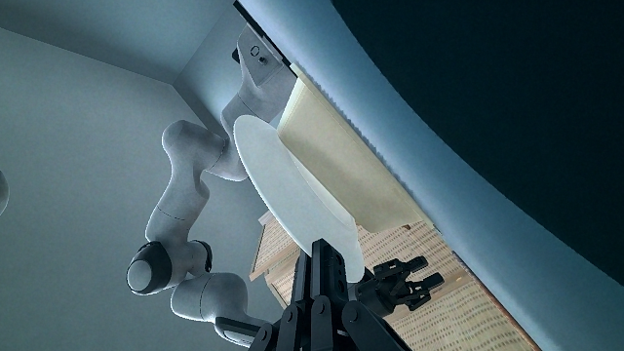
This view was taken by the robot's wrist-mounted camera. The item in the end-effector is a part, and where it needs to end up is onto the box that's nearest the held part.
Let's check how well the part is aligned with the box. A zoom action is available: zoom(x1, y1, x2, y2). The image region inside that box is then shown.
zoom(200, 80, 380, 260)
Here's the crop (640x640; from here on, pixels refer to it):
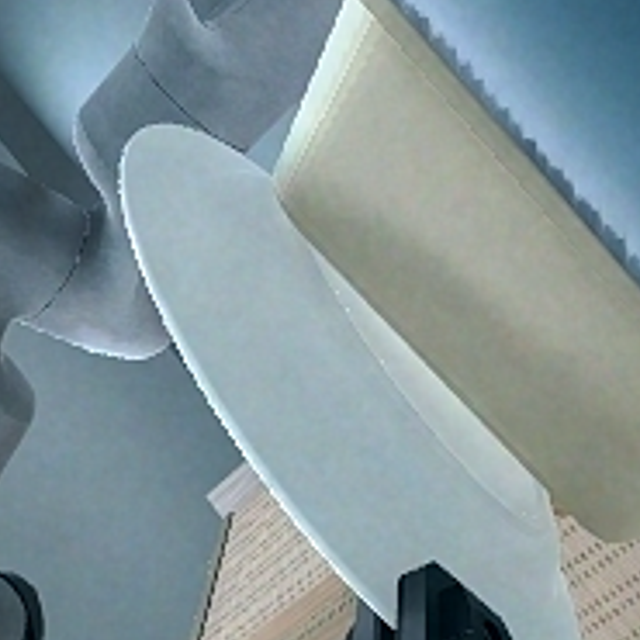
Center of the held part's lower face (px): (431, 352)
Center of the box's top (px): (447, 342)
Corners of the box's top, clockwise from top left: (261, 197), (321, 172), (567, 436), (607, 558)
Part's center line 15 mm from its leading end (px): (394, 379)
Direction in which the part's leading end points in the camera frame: [0.78, -0.59, -0.21]
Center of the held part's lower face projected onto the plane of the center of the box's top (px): (446, 340)
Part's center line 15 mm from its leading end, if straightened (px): (397, 381)

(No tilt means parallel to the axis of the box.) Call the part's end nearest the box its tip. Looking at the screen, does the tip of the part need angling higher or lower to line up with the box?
Higher

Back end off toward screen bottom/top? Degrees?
Toward screen top, 4°

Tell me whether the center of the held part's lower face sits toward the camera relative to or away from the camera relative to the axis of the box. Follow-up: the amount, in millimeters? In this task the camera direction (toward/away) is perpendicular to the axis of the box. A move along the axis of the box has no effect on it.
Hard to tell from this view: probably between 16.0 mm toward and 5.0 mm away. A closer look or another angle would help.

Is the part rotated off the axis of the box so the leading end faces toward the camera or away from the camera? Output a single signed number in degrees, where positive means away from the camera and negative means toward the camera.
4
